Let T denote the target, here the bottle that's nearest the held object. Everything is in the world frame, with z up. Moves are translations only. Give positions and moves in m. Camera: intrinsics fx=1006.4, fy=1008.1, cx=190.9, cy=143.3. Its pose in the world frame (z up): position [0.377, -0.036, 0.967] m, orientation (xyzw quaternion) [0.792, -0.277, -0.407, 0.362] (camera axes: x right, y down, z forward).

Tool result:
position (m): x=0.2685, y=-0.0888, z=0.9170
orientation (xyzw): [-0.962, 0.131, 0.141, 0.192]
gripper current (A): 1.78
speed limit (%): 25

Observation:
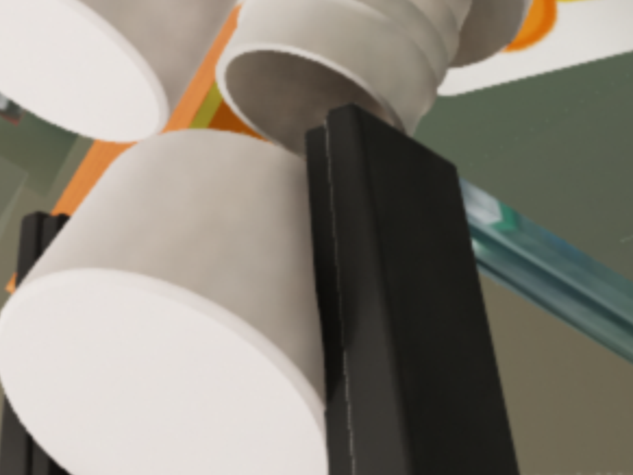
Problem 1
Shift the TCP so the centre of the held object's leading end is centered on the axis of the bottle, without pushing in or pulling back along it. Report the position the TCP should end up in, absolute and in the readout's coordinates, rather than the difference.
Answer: x=0.2770, y=-0.0838, z=0.9170
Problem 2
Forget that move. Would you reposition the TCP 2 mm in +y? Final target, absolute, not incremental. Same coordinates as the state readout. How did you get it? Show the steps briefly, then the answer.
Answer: Now at x=0.2685, y=-0.0888, z=0.9170
Move by x=0.0000, y=0.0020, z=0.0000
x: 0.2685 + 0.0000 = 0.2685
y: -0.0888 + 0.0020 = -0.0868
z: 0.9170 + 0.0000 = 0.9170
Answer: x=0.2685, y=-0.0868, z=0.9170
